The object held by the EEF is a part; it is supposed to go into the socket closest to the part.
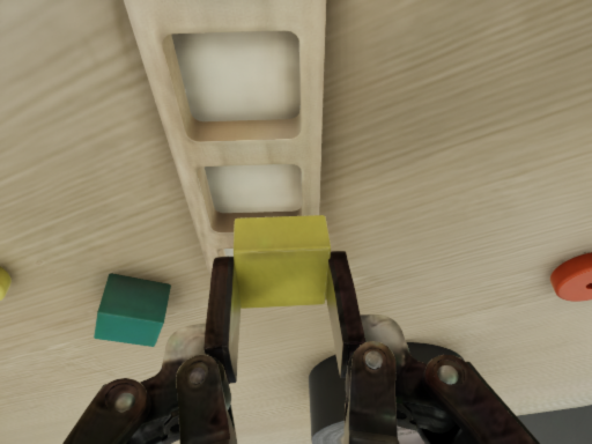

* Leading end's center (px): (280, 246)
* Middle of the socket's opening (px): (253, 201)
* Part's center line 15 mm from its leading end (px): (282, 277)
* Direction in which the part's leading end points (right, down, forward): [-0.08, -0.68, 0.73]
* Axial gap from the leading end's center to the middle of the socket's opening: 0.023 m
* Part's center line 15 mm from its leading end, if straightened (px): (280, 280)
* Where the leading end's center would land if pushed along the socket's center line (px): (280, 201)
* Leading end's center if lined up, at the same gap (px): (250, 246)
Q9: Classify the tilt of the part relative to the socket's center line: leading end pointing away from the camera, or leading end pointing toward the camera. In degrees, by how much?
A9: Away, 7°
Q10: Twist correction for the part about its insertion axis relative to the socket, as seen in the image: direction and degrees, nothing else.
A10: counterclockwise 2°
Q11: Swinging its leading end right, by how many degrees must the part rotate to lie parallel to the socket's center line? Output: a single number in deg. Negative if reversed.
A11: 3
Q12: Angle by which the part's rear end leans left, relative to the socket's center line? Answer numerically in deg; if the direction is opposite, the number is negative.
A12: -3
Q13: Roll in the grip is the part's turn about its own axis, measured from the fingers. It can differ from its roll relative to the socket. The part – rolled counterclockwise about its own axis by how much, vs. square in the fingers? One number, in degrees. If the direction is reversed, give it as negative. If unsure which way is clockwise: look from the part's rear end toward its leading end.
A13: -3
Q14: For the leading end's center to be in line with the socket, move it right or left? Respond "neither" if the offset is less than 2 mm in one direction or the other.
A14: Left
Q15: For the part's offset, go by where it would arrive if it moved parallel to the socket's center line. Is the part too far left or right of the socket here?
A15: right
